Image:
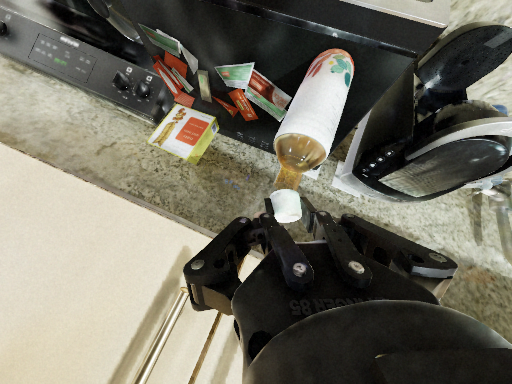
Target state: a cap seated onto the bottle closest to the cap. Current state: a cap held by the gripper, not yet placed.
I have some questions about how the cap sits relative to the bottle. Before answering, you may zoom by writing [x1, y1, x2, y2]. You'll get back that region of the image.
[230, 160, 330, 260]
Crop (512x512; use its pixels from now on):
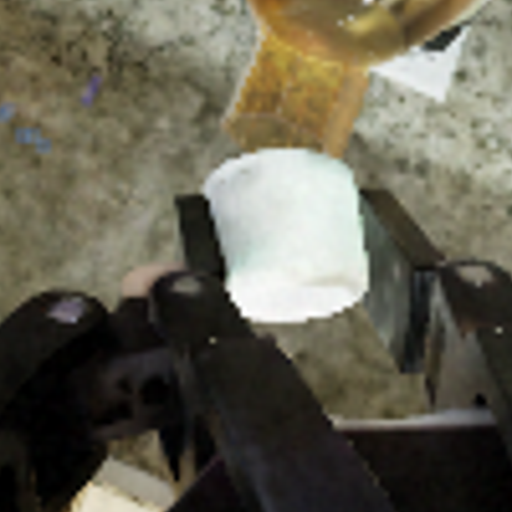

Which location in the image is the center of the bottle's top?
(277, 144)

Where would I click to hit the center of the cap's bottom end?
(276, 187)

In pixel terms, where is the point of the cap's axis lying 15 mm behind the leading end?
(282, 251)

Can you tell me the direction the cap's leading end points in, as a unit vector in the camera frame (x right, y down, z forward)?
[0.02, -0.85, 0.52]

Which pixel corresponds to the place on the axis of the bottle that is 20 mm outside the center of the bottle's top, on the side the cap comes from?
(245, 227)

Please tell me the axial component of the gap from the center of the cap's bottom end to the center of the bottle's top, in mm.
9

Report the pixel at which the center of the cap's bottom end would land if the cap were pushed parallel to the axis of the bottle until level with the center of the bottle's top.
(290, 152)

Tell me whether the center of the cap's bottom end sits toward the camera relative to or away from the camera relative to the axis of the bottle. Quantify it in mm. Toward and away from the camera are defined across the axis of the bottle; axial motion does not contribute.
Hard to tell from this view: somewhere between 7 mm toward and 5 mm away. A closer look or another angle would help.

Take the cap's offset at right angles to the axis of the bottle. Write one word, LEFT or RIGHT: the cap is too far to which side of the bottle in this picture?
RIGHT

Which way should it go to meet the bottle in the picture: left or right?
Left

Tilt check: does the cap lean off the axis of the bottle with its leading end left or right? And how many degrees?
22° left

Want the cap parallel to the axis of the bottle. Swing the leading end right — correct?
Yes

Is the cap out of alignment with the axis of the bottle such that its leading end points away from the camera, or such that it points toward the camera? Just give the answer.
Away
